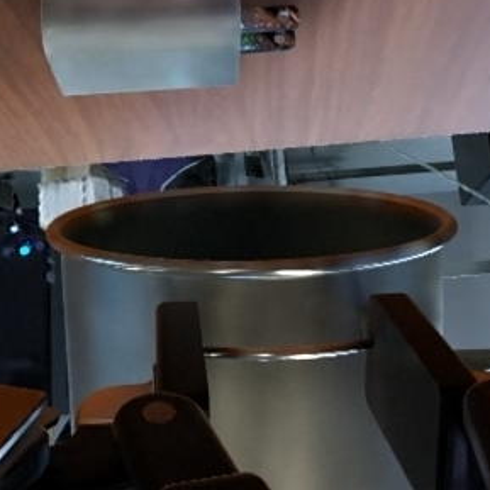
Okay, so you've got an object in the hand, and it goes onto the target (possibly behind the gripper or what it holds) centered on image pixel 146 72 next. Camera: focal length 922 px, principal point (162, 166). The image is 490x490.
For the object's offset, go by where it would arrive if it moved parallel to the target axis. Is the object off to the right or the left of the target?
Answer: It's off to the right.

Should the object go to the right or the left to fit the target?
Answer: It should go to the left.

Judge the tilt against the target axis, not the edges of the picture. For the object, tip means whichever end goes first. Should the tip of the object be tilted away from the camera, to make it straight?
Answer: Yes

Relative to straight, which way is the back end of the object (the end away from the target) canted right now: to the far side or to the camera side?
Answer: Far side
